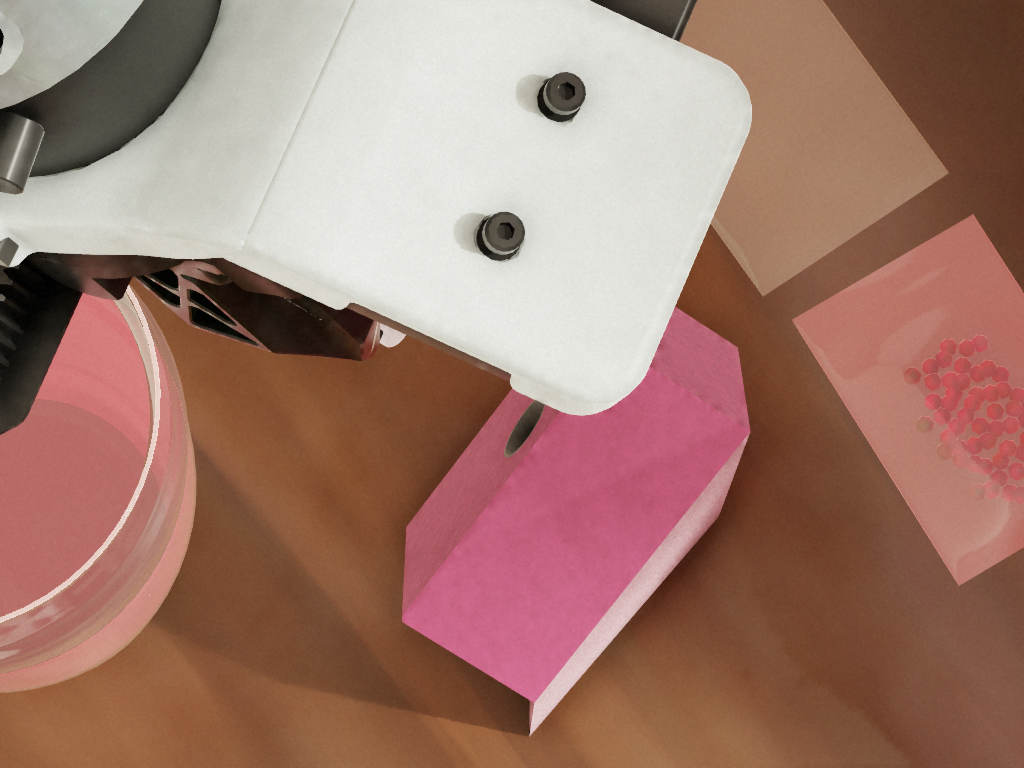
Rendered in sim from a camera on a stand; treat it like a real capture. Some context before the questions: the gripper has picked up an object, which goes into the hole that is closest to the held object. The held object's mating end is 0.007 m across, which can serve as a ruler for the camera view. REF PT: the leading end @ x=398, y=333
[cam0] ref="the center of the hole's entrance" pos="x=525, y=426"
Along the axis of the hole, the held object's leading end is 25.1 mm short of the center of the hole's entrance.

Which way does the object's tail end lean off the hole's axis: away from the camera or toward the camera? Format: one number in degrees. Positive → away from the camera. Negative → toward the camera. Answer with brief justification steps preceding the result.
If it were straight, the object would be seen about 78° from end-on
It's seen about 63° from end-on
Its tail end leans 78 - 63 = 15° toward the camera, so its leading end points away from the camera
Final answer: -15

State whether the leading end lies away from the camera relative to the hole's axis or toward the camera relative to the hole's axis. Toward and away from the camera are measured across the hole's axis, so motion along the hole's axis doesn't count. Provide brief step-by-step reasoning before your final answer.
Leading end at x=398, y=333, hole at x=525, y=426
Gap along the axis ≈ 25.1 mm
Pushed straight in, it lands at x=525, y=413
Its miss has a component of 6.9 px away from the camera
Scale that way ≈ 1.48 px/mm
Offset = 6.9 / 1.48 = 4.7 mm
Final answer: away
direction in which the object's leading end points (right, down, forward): [0.71, 0.51, 0.48]
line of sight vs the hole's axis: 76 degrees
